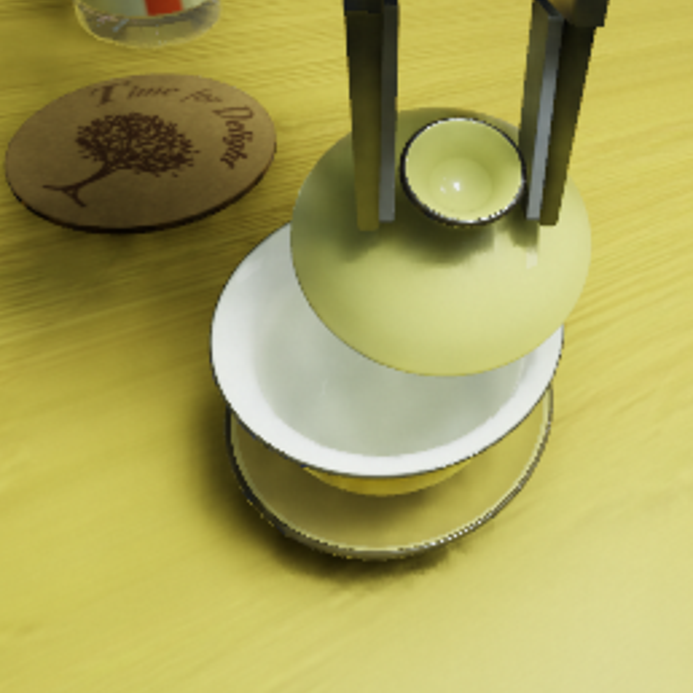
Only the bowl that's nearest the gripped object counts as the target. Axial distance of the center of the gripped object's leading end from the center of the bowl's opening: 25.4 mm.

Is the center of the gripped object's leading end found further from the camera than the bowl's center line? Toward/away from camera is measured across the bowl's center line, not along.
Yes
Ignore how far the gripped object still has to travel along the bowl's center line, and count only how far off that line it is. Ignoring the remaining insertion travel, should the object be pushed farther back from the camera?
No.
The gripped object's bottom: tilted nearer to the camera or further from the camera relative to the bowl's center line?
Further
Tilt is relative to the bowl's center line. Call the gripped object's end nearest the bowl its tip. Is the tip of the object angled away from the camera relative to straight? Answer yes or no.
yes
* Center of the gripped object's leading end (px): x=448, y=230
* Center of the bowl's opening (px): x=397, y=311
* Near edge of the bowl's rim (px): x=380, y=469
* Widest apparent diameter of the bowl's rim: 339 px
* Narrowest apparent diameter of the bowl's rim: 266 px
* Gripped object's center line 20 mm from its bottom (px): x=458, y=193
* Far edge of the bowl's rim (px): x=409, y=197
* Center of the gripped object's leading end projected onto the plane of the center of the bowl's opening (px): x=442, y=292
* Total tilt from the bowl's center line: 17 deg
